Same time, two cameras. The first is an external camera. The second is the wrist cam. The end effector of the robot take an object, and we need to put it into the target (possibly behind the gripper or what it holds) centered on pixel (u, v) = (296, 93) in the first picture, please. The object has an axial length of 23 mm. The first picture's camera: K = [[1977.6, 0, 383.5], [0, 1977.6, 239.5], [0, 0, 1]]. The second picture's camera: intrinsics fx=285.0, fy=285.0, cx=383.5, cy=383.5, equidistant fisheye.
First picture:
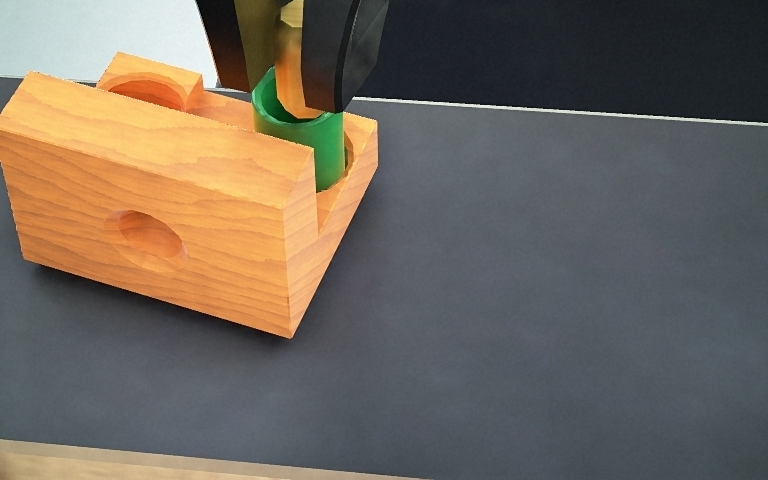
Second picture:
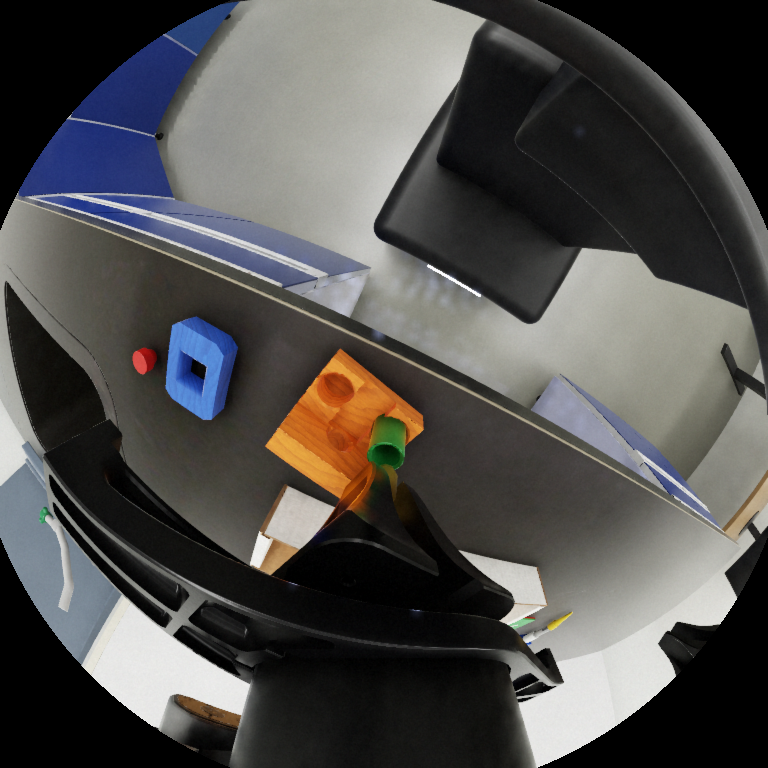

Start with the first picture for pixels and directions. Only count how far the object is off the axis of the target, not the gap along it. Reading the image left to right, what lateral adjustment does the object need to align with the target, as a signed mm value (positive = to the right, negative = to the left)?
-2.0 mm
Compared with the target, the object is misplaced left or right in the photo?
Right
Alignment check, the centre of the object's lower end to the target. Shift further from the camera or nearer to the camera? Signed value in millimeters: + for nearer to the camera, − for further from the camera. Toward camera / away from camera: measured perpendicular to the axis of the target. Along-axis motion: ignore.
-5.7
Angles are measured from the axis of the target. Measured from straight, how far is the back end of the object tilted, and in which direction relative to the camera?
4°, away from the camera
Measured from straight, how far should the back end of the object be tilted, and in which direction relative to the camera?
4°, toward the camera
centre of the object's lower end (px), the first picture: (307, 104)
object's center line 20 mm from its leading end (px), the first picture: (302, 25)
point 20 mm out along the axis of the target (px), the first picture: (291, 19)
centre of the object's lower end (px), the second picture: (385, 470)
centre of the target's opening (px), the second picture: (385, 457)
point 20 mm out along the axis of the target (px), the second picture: (380, 487)
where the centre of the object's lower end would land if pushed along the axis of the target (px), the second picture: (386, 467)
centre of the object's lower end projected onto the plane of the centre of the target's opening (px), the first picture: (307, 113)
